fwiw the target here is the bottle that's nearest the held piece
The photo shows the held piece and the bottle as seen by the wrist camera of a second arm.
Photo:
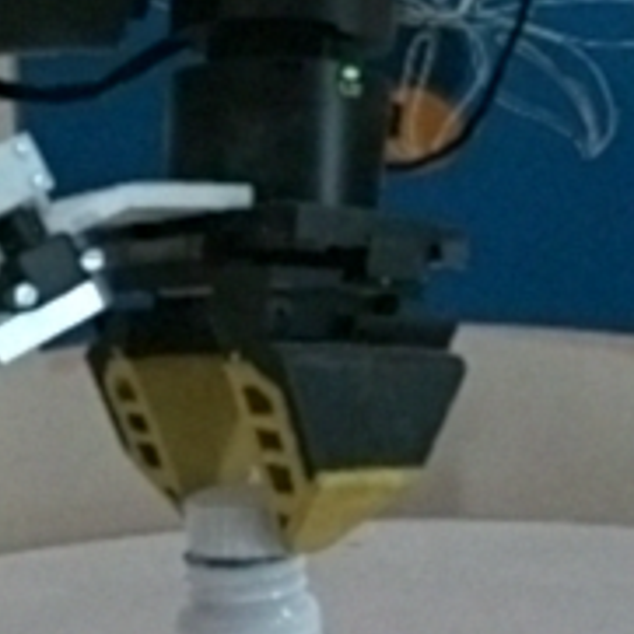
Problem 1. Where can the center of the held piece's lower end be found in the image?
[259, 541]
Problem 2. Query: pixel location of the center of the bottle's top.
[241, 549]
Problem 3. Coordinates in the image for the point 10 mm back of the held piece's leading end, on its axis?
[257, 510]
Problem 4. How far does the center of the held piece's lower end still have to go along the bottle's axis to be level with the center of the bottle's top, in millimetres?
3 mm
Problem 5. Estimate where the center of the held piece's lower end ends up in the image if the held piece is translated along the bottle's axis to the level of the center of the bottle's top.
[260, 551]
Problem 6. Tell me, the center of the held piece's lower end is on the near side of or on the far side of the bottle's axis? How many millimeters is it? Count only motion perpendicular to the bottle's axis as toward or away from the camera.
Unclear from this view: somewhere between 9 mm to the near side and 10 mm to the far side. I'd look again from closer, or from another side.
